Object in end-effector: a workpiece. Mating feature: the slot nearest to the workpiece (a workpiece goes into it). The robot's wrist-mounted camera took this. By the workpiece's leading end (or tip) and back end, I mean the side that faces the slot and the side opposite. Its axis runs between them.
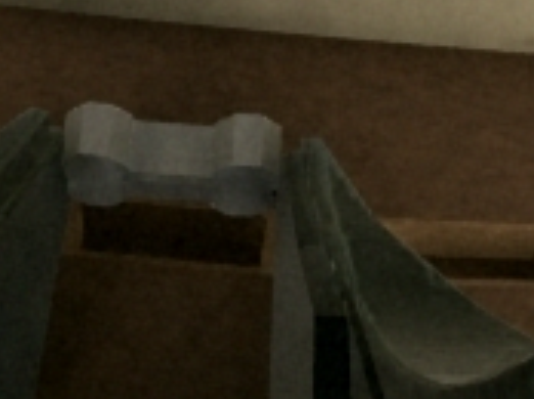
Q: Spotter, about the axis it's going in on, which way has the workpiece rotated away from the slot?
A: Counterclockwise

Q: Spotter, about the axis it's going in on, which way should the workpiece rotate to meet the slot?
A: Clockwise

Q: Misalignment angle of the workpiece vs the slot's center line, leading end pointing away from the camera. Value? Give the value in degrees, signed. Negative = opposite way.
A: 10.4

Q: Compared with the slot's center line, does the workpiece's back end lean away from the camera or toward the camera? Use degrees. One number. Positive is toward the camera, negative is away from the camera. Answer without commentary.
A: 10.4

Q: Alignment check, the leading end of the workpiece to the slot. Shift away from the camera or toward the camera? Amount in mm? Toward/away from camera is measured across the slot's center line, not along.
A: 0.4 mm away
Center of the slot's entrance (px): [170, 232]
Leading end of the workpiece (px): [171, 184]
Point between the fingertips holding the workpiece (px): [173, 123]
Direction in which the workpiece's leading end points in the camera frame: [-0.08, 0.62, 0.78]
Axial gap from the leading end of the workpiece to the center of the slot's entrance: 15.0 mm
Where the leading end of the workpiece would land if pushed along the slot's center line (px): [170, 234]
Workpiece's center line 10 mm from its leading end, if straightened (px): [172, 147]
